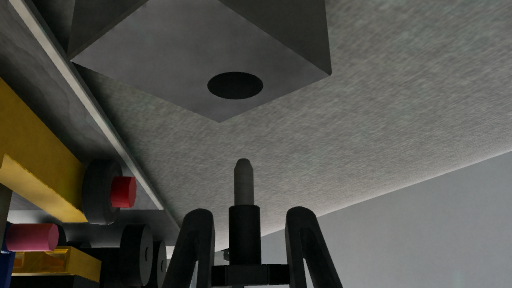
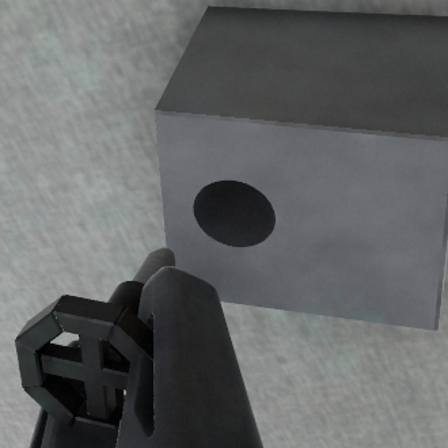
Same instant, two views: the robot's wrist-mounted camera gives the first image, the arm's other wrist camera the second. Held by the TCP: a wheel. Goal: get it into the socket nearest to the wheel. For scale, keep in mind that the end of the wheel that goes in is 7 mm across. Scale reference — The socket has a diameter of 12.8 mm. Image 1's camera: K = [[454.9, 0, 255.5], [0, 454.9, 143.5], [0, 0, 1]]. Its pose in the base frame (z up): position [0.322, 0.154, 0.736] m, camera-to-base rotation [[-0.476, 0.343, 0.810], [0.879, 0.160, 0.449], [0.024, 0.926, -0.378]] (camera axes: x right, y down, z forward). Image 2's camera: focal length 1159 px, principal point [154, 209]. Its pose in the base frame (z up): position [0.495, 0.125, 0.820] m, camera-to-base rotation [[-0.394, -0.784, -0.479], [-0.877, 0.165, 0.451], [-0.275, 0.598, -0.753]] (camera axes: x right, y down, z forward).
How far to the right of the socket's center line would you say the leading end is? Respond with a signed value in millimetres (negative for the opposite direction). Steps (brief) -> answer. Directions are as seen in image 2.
Leading end at [166, 254], socket at [234, 214]
Gap along the axis ≈ 15.3 mm
Pushed straight in, it lands at [193, 191]
Its miss has a component of 46.1 px left
Scale that way ≈ 6.57 px/mm
Offset = 46.1 / 6.57 = 7.0 mm
=> -7.0

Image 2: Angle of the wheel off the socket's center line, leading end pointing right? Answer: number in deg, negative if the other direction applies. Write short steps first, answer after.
Leading end at [166, 254]
20 mm back along its center line: [113, 342]
If it were straight, that would be at [125, 351]
The difference has a component of 14.2 px left
At about 7.74 px/mm, that's 14.2 / 7.74 = 1.8 mm
Its tail end leans asin(1.8 / 20) = 5° that way, so its leading end points right
=> 5

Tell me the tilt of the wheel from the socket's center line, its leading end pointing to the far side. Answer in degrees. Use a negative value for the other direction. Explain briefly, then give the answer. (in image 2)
Leading end at [166, 254]
20 mm back along its center line: [113, 342]
If it were straight, that would be at [125, 351]
The difference has a component of 3.8 px to the near side
At about 5.22 px/mm, that's 3.8 / 5.22 = 0.7 mm
Its tail end leans asin(0.7 / 20) = 2° that way, so its leading end points to the far side
=> 2

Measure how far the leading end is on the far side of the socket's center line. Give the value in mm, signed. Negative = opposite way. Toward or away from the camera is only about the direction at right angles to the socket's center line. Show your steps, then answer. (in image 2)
Image 2: leading end at [166, 254], socket at [234, 214]
Image 1: leading end at [243, 159], socket at [235, 86]
Let g be the gap along the axis, d the offset away from image 2's camera, and s the offset to the right in image 2
s ≈ -7.0 mm
In image 2 it looks 8.7 mm out along the axis: 0.64 g + 0.77 d + 0.02 s = 8.7
In image 1 it looks 16.7 mm out along the axis: 0.87 g - 0.2 d - 0.45 s = 16.7
Solving: g = 15.3 mm, d = -1.2 mm
=> -1.2
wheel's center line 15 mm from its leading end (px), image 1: [244, 224]
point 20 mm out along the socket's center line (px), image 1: [236, 168]
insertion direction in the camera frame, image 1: [-0.02, -0.93, 0.38]
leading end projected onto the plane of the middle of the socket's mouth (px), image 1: [242, 100]

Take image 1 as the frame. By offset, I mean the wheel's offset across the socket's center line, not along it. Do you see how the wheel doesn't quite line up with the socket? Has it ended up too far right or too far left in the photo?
It's ended up too far right.

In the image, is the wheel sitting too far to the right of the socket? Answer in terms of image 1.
Yes

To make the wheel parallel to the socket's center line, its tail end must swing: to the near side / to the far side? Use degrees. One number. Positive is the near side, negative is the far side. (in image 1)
6

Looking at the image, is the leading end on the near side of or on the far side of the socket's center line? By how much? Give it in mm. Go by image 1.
far side, 6.9 mm

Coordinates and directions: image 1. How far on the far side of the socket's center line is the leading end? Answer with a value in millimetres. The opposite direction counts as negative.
6.9
